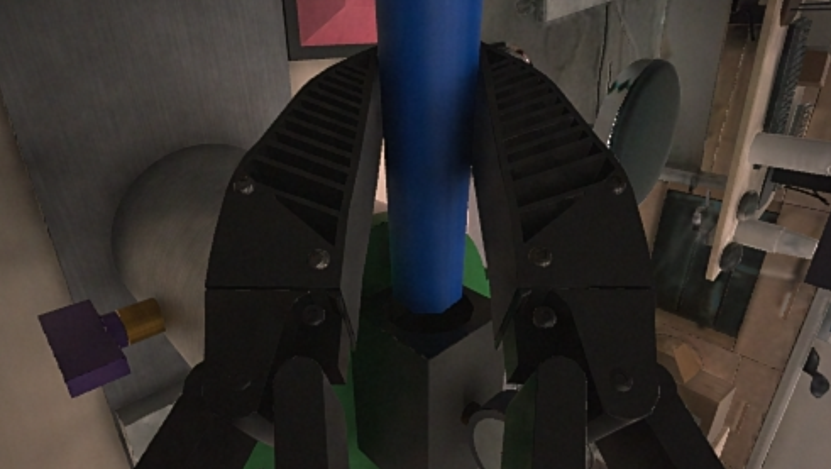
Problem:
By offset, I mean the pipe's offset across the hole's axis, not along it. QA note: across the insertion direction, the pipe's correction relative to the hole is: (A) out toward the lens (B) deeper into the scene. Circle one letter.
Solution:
A
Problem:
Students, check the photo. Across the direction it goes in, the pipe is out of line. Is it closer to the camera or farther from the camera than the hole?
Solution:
Farther
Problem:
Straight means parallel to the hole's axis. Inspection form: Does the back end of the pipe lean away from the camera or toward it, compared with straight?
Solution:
The back end leans 15° toward the camera.
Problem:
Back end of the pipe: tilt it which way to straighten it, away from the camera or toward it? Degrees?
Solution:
Away from the camera, 15°
